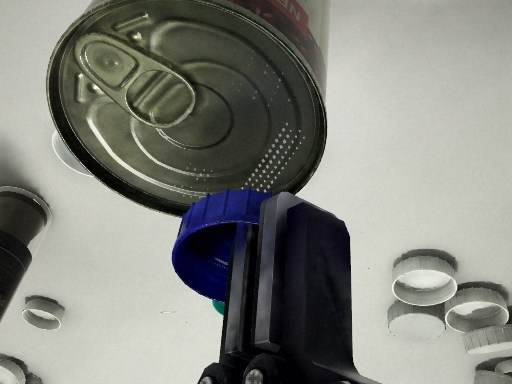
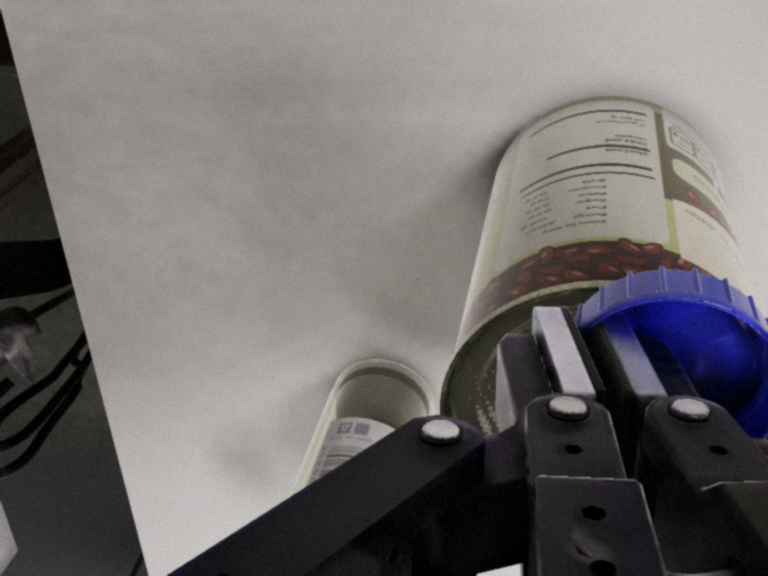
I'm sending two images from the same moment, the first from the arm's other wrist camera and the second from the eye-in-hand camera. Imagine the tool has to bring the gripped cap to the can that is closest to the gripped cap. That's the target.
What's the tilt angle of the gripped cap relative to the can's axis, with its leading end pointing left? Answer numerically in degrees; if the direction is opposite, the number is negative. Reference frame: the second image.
0
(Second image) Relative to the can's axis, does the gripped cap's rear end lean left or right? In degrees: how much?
0°
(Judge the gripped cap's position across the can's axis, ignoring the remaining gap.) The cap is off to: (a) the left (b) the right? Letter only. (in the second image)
b
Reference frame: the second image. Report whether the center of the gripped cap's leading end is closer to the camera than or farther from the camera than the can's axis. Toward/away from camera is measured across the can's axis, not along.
Closer
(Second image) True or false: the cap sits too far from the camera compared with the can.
False
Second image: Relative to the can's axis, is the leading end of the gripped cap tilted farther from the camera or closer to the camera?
Farther
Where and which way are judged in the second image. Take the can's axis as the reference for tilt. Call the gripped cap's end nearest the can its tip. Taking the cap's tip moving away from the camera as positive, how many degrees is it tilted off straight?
2°
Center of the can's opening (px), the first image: [185, 128]
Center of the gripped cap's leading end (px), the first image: [249, 234]
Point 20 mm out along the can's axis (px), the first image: [167, 180]
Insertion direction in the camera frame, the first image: [0.13, -0.71, 0.69]
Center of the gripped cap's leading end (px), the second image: [665, 353]
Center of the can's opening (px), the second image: [603, 426]
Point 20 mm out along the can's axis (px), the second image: [603, 491]
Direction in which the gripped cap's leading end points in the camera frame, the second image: [0.22, -0.51, 0.83]
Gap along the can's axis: 12 mm
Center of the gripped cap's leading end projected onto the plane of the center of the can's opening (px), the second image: [661, 316]
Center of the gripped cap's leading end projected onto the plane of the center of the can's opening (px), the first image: [254, 202]
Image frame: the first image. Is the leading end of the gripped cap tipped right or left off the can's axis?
Left
